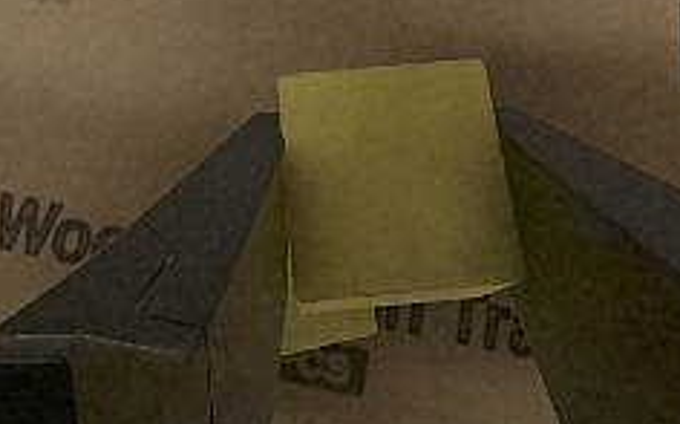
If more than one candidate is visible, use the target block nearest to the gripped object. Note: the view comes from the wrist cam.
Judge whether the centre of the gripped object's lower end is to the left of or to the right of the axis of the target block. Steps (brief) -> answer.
Leading end at (378, 207), target block at (285, 268)
Gap along the axis ≈ 21.9 mm
Pushed straight on, it lands at (367, 203)
Its miss has a component of 82.4 px to the right
Scale that way ≈ 6.01 px/mm
Offset = 82.4 / 6.01 = 13.7 mm
Answer: Right
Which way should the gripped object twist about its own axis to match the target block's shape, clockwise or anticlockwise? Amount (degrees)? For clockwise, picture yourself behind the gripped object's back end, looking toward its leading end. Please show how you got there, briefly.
Across its leading end, its midline runs from (289, 215) to (467, 199)
Matched to the target block, that would run from (291, 226) to (464, 188)
So it's rolled about 7° clockwise
Answer: 7 degrees anticlockwise
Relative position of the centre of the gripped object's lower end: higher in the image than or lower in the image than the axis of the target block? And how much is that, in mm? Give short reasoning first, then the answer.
Leading end at (378, 207), target block at (285, 268)
Gap along the axis ≈ 21.9 mm
Pushed straight on, it lands at (367, 203)
Its miss has a component of 64.5 px toward the top of the picture
Scale that way ≈ 6.43 px/mm
Offset = 64.5 / 6.43 = 10.0 mm
Answer: 10.0 mm higher
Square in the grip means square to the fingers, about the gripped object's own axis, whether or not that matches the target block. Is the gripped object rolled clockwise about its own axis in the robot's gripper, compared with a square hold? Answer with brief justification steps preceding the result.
Across its leading end, its midline runs from (289, 215) to (467, 199)
Square in the fingers, that would run from (289, 210) to (468, 204)
So it's rolled about 3° anticlockwise
Answer: No
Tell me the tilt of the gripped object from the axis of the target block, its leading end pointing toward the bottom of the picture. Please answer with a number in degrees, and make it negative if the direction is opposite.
10
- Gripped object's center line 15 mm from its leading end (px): (387, 187)
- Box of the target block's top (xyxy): [195, 171, 379, 371]
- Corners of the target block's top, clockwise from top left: (195, 204), (344, 171), (379, 334), (223, 371)
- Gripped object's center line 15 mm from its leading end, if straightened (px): (389, 210)
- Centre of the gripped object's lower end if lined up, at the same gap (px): (282, 284)
